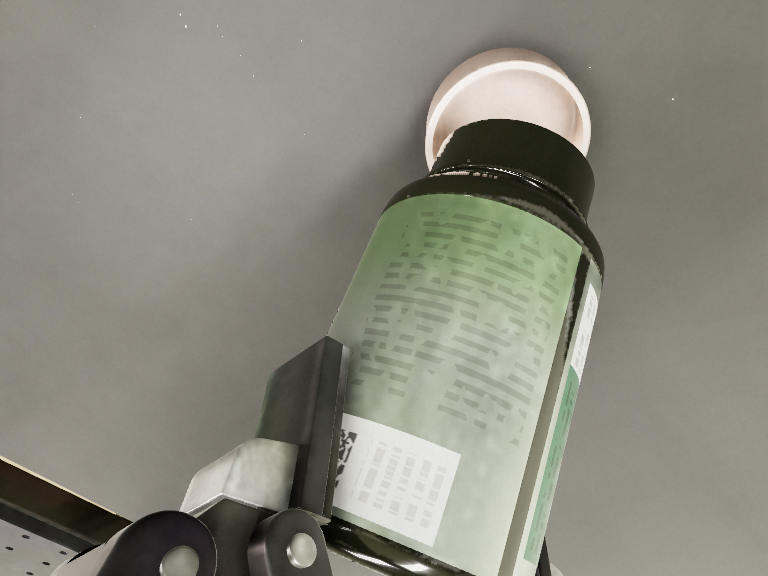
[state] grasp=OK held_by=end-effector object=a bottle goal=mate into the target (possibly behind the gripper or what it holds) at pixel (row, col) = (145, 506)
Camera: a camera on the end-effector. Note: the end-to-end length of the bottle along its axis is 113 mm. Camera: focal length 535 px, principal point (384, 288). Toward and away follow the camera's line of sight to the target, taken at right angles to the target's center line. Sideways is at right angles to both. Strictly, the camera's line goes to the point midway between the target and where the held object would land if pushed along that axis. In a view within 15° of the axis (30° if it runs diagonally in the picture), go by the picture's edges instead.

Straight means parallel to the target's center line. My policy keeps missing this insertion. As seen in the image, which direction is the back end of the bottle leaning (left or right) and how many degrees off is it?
Left, 27 degrees
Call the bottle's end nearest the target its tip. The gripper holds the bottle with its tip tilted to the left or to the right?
The tip is tilted to the right.
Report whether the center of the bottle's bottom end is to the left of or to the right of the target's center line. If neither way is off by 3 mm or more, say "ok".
ok
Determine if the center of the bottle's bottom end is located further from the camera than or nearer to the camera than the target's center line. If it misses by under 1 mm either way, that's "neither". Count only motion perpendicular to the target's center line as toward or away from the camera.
further
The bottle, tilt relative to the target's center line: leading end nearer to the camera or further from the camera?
nearer
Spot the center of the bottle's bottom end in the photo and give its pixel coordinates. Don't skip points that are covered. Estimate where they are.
(512, 177)
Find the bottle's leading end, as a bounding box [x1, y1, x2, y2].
[438, 118, 594, 224]
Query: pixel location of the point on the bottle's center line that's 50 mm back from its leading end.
(463, 319)
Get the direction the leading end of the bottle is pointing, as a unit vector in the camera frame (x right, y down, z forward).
[0.36, -0.85, 0.39]
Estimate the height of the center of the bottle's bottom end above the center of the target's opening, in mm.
18.7 mm
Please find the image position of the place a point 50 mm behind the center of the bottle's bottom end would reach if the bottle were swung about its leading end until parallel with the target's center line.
(540, 275)
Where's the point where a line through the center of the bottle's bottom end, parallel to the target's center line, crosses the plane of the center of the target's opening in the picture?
(505, 151)
